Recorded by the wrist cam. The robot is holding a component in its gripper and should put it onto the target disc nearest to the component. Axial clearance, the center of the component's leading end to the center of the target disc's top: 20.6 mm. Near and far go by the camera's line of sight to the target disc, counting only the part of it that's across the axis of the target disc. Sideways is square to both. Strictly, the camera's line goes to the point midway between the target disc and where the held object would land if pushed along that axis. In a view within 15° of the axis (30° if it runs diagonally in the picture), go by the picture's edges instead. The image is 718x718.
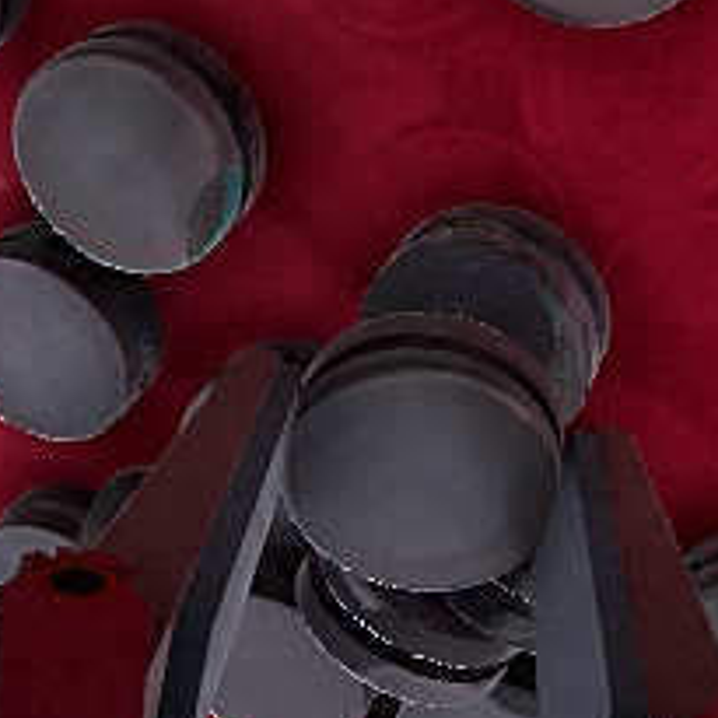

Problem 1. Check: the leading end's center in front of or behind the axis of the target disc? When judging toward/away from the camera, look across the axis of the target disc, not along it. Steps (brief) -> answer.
Leading end at [429, 422], target disc at [471, 353]
Gap along the axis ≈ 20.6 mm
Pushed straight on, it lands at [477, 340]
Its miss has a component of 14.0 px toward the viewer
Scale that way ≈ 6.02 px/mm
Offset = 14.0 / 6.02 = 2.3 mm
Final answer: In front
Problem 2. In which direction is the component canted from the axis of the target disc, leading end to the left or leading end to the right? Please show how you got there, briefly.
Leading end at [429, 422]
10 mm back along its center line: [420, 473]
If it were straight, that would be at [402, 468]
The difference has a component of 17.7 px to the right
At about 8.47 px/mm, that's 17.7 / 8.47 = 2.1 mm
Its back end leans asin(2.1 / 10) = 12° that way, so its leading end points to the left
Final answer: Left
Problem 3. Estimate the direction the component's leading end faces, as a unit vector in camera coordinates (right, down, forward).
[0.10, -0.59, 0.80]
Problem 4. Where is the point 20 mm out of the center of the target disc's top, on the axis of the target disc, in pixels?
[424, 433]
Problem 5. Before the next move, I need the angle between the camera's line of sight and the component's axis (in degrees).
38
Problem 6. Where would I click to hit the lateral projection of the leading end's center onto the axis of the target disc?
[423, 436]
